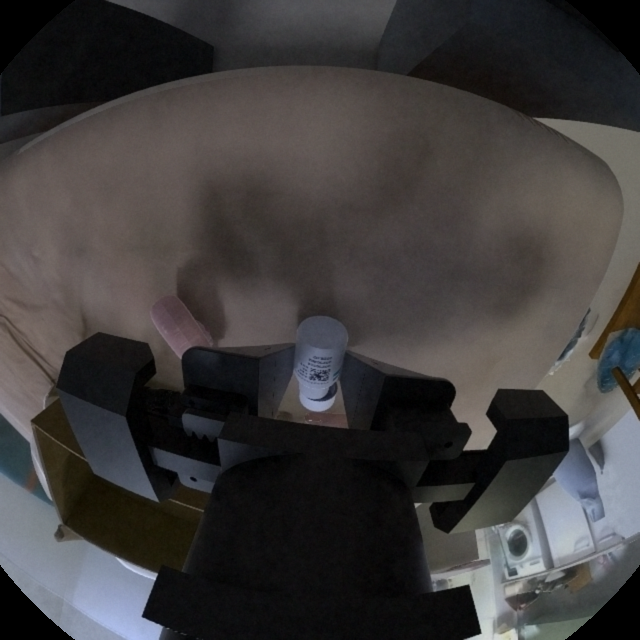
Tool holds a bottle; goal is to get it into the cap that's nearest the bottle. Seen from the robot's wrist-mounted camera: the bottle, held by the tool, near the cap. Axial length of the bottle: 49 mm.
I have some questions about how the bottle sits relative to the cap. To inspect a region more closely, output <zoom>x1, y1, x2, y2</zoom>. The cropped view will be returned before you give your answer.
<zoom>250, 300, 380, 430</zoom>
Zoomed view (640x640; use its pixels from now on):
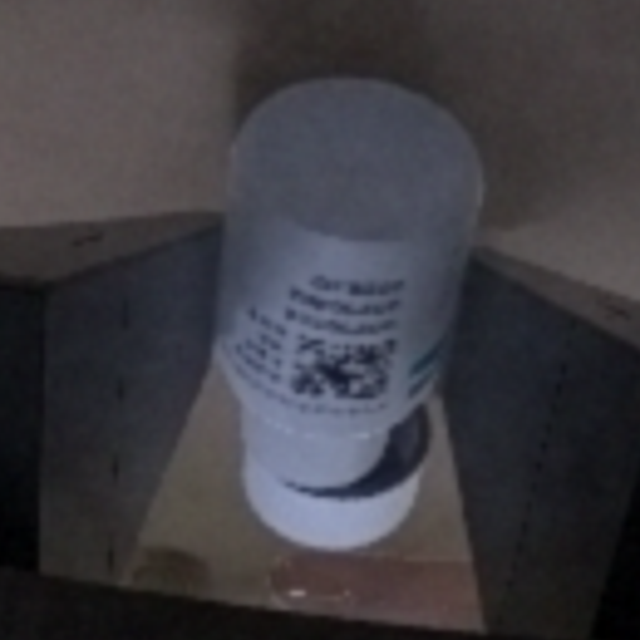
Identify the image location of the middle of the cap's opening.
(338, 423)
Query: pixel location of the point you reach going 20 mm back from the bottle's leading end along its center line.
(331, 328)
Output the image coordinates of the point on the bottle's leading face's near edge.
(305, 487)
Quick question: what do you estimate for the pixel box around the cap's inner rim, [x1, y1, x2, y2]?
[257, 363, 418, 488]
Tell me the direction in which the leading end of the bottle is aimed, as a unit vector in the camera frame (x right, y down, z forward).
[-0.12, 0.77, 0.63]
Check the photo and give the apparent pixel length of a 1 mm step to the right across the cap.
7.7
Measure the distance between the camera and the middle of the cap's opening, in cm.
18.0 cm
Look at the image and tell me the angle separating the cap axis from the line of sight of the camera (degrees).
39
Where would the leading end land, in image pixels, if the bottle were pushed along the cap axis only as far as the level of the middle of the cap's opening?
(313, 432)
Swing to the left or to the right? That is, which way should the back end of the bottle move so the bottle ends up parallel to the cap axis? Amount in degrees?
1° left
